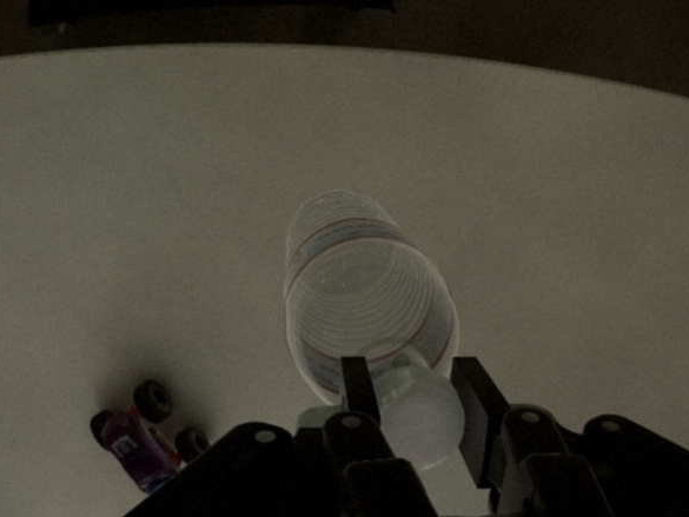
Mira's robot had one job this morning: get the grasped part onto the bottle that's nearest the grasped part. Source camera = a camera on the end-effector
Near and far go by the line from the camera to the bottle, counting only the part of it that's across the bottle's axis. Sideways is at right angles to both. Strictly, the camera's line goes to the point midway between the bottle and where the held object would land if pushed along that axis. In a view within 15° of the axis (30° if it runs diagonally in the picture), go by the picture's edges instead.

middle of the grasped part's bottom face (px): (409, 411)
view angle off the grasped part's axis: 30°
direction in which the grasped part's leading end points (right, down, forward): [-0.02, -0.34, 0.94]
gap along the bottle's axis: 2.3 mm
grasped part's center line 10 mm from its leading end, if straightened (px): (415, 429)
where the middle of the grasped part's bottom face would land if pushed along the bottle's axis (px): (407, 407)

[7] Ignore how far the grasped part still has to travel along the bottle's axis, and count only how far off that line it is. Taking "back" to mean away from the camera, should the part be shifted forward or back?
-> forward

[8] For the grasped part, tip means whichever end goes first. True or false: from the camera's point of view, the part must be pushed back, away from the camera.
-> False

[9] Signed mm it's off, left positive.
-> -2.0 mm

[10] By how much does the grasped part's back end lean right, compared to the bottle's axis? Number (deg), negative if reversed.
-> 0
